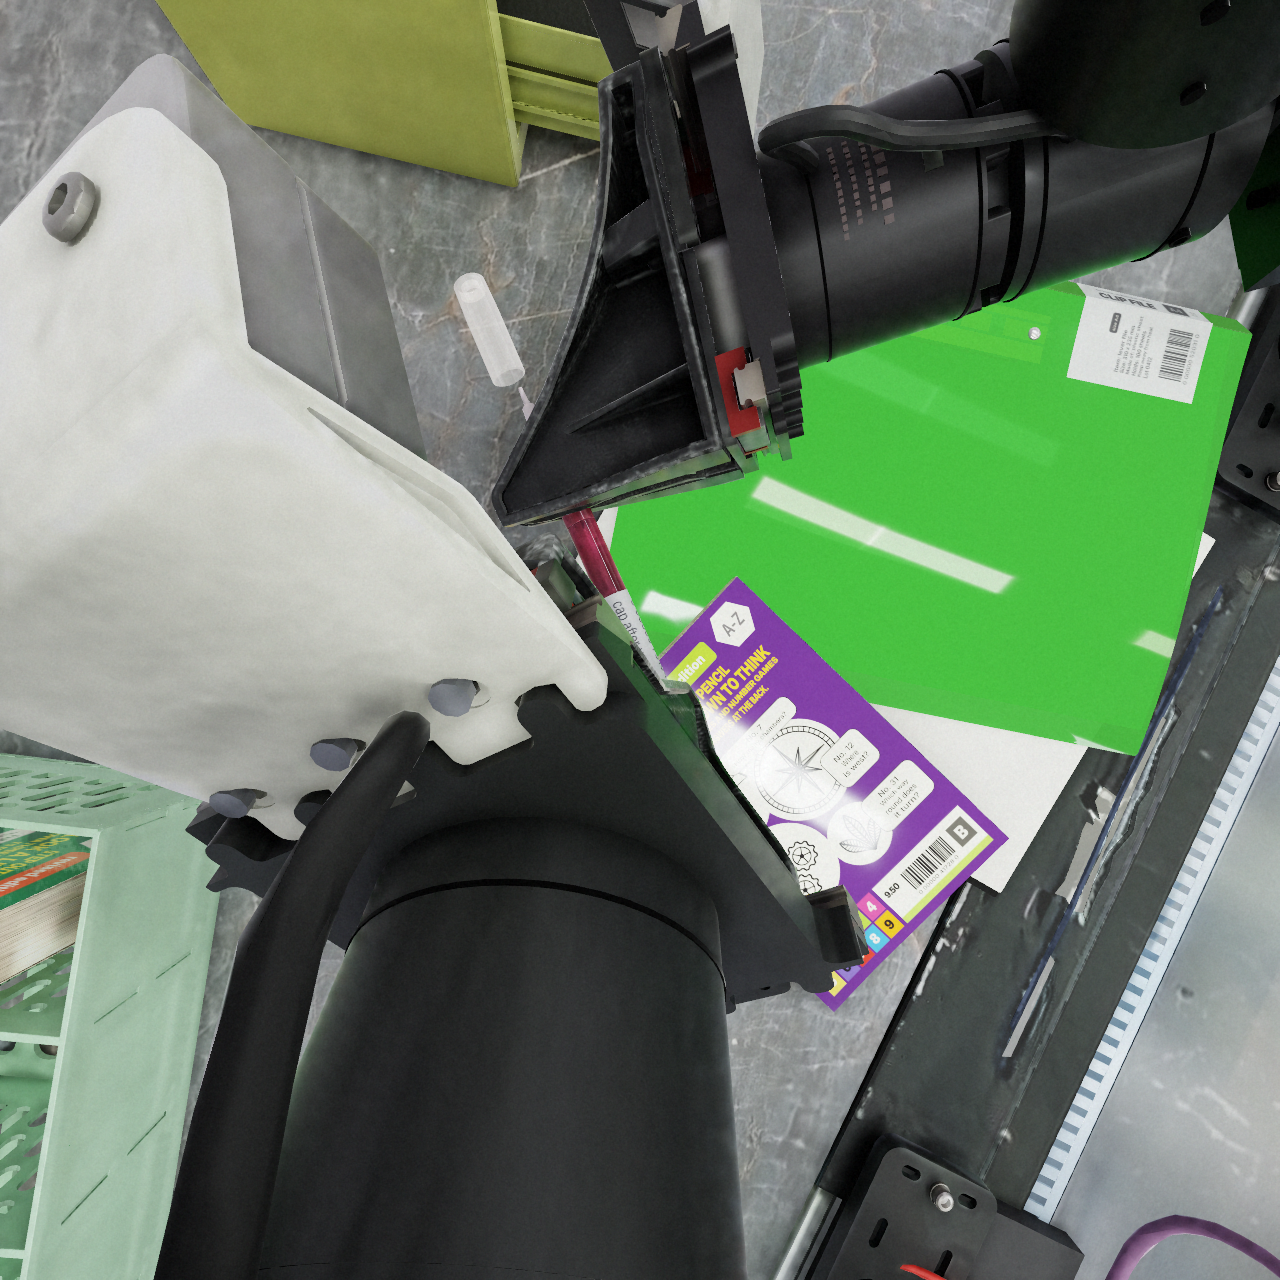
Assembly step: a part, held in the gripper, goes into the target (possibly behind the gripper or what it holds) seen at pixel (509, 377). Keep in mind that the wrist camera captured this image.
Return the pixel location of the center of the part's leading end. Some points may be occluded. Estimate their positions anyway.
(519, 388)
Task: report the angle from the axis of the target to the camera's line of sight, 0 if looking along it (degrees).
65
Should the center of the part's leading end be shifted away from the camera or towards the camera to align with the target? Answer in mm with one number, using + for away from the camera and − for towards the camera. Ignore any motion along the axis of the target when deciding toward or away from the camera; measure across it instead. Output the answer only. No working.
-1.0
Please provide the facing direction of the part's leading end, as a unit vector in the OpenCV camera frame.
[-0.41, -0.91, 0.02]
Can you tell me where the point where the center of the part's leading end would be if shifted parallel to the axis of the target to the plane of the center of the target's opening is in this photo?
(515, 376)
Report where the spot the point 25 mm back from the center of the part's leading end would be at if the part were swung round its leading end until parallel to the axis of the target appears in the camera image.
(549, 456)
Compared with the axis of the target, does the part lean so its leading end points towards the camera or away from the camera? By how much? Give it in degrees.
1° away
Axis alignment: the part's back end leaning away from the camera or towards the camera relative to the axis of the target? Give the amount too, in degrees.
1° towards
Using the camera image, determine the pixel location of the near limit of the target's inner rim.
(506, 371)
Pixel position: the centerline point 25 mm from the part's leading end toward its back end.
(550, 455)
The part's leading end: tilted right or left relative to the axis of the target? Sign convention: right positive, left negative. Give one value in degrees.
-1
